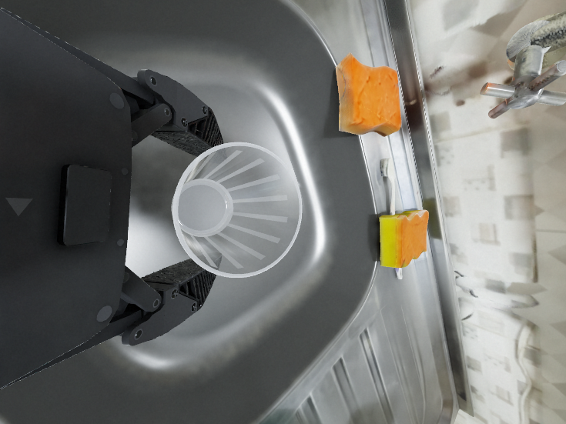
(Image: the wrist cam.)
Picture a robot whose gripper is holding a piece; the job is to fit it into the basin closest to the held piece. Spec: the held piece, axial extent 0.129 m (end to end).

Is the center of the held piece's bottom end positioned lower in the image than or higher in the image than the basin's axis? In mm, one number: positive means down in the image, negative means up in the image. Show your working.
Leading end at (202, 207), basin at (220, 206)
Gap along the axis ≈ 11.8 mm
Pushed straight in, it lands at (200, 207)
Its miss has a component of 0.5 px down in the image
Scale that way ≈ 0.8 px/mm
Offset = 0.5 / 0.8 = 0.6 mm
Final answer: 0.6
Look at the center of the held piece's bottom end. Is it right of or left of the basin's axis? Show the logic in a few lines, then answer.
Leading end at (202, 207), basin at (220, 206)
Gap along the axis ≈ 11.8 mm
Pushed straight in, it lands at (200, 207)
Its miss has a component of 19.9 px left
Scale that way ≈ 0.85 px/mm
Offset = 19.9 / 0.85 = 23.4 mm
Final answer: Left
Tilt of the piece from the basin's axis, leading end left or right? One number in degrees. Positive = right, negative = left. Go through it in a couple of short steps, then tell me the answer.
Leading end at (202, 207)
50 mm back along its center line: (215, 208)
If it were straight, that would be at (213, 208)
The difference has a component of 1.7 px right
At about 1.07 px/mm, that's 1.7 / 1.07 = 1.6 mm
Its rear end leans asin(1.6 / 50) = 2° that way, so its leading end points left
Final answer: -2
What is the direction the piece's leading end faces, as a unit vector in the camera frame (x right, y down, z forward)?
[-0.61, -0.01, 0.80]
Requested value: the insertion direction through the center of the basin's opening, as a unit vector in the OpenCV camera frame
[-0.58, -0.02, 0.81]
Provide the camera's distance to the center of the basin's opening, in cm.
28.2 cm
